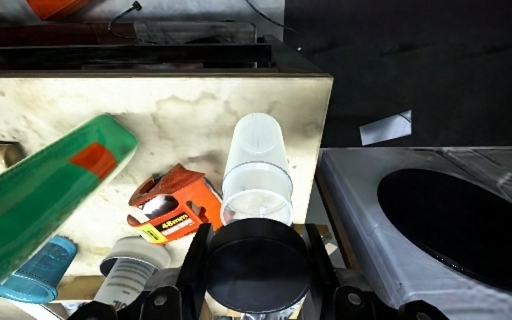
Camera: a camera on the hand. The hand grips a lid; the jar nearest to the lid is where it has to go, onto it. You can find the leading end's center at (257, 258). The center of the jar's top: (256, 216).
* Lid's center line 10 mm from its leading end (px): (257, 275)
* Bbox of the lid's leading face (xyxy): [206, 217, 307, 291]
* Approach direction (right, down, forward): [0.01, -0.55, 0.83]
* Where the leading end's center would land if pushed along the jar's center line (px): (257, 227)
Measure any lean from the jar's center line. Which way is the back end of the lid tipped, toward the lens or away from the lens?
Toward the lens
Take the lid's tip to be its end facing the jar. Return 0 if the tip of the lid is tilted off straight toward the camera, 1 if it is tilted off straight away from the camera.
1
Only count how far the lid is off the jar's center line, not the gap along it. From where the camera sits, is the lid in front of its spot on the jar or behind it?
behind
